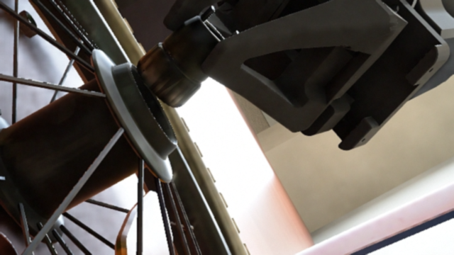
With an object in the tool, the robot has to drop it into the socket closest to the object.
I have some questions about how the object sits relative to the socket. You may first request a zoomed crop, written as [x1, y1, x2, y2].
[90, 0, 330, 240]
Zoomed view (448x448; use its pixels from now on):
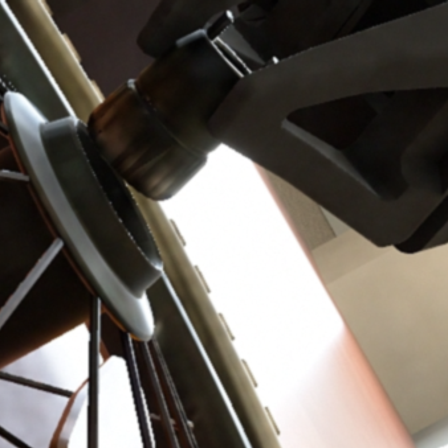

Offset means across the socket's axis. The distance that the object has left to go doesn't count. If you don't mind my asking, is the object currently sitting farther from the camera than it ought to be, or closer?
closer

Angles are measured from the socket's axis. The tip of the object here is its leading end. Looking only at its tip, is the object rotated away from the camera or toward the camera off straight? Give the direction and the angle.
Away from the camera, 8°

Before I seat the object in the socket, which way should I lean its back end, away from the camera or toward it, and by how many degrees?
Away from the camera, by 8 degrees.

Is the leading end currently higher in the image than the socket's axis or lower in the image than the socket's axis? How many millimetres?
higher, 5.2 mm

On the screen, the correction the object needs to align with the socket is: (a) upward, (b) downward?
(b) downward

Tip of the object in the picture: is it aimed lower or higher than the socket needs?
lower

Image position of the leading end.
[123, 163]

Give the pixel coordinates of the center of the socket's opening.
[119, 194]

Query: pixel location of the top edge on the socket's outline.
[78, 122]

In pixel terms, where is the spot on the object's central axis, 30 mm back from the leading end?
[229, 62]

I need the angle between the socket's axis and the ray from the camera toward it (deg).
82 degrees

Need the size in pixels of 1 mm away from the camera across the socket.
0.6

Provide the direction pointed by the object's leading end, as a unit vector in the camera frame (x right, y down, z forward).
[-0.72, 0.66, 0.21]

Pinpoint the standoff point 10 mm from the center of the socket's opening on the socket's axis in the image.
[160, 171]

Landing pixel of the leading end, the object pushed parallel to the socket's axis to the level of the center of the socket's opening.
[103, 174]

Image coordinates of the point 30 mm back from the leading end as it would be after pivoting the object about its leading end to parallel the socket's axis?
[252, 91]
